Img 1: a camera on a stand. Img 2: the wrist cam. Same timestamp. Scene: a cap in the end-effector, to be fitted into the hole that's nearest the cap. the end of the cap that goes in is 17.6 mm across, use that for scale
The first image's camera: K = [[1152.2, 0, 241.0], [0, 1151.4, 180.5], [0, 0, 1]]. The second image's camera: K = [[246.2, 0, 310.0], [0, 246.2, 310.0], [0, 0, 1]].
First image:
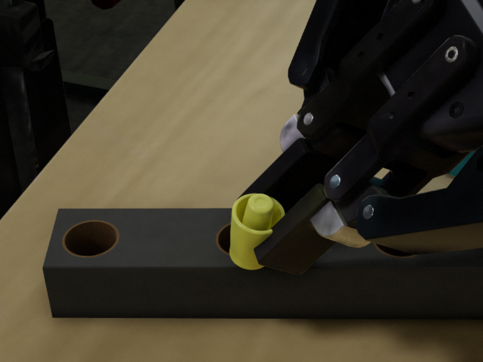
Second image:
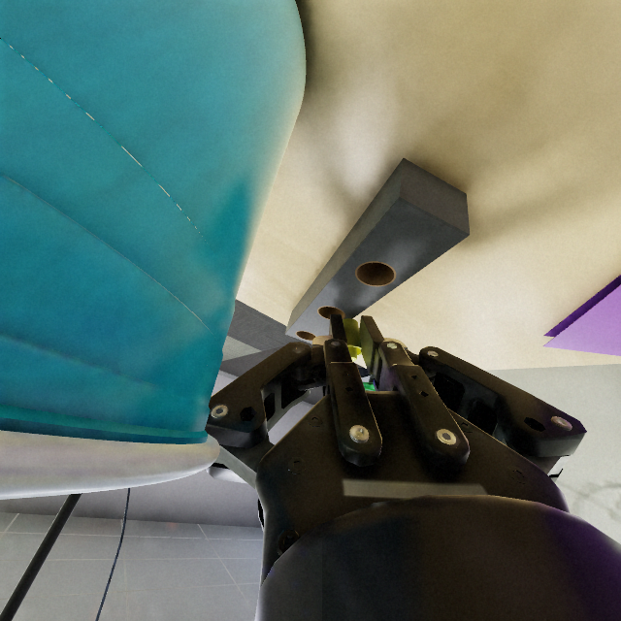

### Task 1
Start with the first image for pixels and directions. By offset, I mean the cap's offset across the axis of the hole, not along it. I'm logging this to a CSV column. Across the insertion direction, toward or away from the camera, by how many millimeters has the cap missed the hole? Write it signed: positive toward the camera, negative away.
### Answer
13.4
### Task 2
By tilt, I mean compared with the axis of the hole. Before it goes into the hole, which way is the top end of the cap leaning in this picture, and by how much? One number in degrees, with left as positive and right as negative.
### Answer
-9.8°
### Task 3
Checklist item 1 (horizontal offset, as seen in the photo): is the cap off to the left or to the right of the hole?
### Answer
Right
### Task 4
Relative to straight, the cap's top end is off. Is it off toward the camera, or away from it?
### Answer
toward
